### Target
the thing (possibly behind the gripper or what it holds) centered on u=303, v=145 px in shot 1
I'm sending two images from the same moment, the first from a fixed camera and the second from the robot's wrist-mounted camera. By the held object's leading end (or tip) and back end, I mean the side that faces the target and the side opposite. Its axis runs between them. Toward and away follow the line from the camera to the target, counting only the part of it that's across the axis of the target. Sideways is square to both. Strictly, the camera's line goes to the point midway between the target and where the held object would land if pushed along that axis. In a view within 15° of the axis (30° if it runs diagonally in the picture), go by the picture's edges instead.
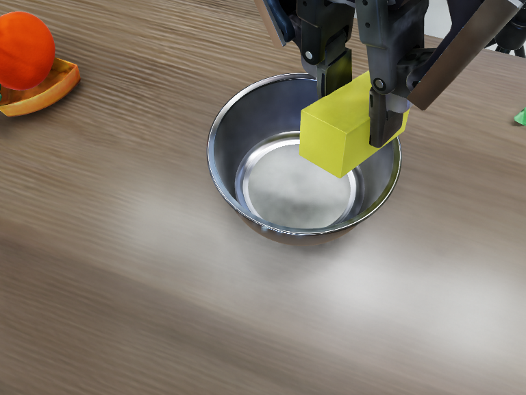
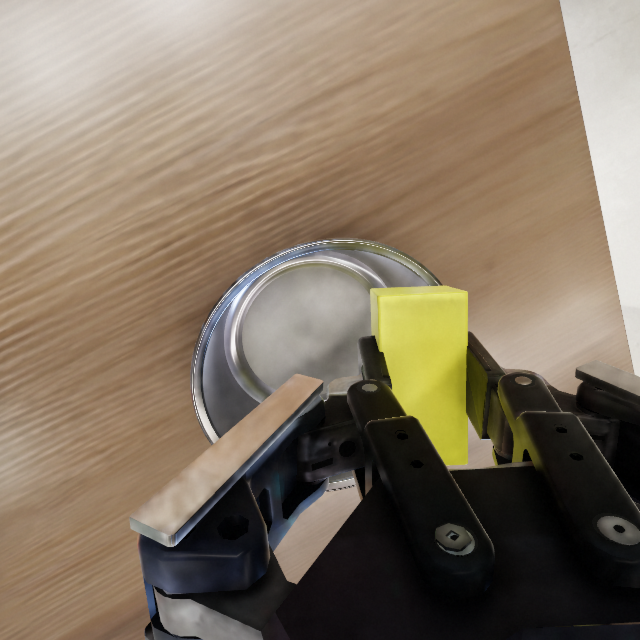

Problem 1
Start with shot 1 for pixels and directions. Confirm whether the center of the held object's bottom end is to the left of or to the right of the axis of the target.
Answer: Right
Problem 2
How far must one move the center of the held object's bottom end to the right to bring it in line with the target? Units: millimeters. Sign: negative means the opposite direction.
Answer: -27.9
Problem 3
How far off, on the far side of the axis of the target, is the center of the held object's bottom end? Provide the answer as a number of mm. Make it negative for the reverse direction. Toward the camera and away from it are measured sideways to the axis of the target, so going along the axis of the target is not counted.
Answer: -4.2
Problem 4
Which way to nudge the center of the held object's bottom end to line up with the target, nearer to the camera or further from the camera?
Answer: Further
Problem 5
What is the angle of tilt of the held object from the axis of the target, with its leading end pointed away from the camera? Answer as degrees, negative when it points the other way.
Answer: -17.0
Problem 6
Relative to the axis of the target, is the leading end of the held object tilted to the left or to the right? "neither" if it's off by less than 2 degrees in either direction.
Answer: Right
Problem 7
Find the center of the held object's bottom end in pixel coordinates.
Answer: [352, 143]
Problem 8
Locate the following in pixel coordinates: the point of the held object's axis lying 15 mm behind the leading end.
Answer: [356, 121]
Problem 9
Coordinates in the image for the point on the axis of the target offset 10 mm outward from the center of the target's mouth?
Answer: [304, 135]
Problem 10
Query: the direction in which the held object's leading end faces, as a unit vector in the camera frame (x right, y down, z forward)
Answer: [0.02, 0.72, 0.69]
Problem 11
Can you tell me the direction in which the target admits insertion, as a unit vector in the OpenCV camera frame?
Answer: [0.02, 0.48, 0.88]
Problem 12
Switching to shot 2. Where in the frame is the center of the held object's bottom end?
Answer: [409, 362]
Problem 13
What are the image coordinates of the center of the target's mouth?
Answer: [336, 378]
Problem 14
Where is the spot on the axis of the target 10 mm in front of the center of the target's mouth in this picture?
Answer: [342, 389]
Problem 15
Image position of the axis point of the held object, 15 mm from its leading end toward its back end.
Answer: [416, 372]
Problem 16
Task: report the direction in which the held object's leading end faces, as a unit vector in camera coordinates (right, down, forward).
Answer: [0.01, -0.16, 0.99]
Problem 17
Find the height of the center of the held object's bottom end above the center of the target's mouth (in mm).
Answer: 15.5
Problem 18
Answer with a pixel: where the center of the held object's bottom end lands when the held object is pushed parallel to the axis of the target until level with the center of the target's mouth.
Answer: [394, 346]
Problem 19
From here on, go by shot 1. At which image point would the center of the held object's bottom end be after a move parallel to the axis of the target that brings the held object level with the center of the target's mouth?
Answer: [348, 158]
